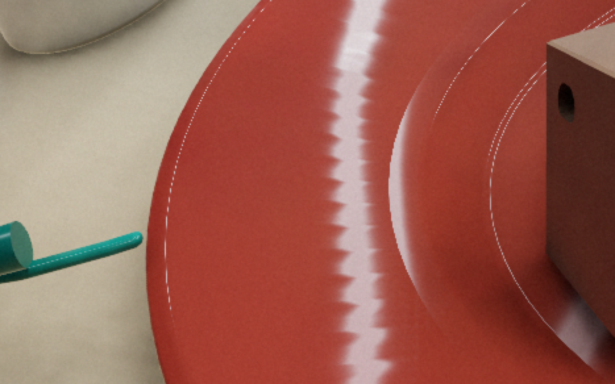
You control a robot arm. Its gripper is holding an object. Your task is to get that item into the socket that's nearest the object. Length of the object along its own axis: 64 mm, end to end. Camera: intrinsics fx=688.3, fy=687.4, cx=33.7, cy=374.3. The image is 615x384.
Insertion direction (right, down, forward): [0.91, -0.16, -0.40]
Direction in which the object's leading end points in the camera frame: [0.88, -0.17, -0.43]
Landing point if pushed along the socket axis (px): (565, 135)

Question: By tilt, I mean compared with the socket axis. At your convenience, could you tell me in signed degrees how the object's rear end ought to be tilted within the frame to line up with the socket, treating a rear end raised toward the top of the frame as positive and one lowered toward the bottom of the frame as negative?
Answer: +2°

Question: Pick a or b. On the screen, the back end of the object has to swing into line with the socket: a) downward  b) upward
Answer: b

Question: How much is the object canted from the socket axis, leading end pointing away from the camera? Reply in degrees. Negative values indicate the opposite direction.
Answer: -2

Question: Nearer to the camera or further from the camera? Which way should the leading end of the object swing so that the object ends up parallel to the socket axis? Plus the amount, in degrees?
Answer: Further, 2°
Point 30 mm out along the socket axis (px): (340, 160)
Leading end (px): (142, 237)
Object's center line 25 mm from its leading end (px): (23, 270)
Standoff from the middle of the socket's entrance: 64.5 mm
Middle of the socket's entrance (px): (566, 102)
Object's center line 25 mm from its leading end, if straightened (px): (20, 267)
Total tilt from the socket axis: 3°
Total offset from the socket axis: 4.8 mm
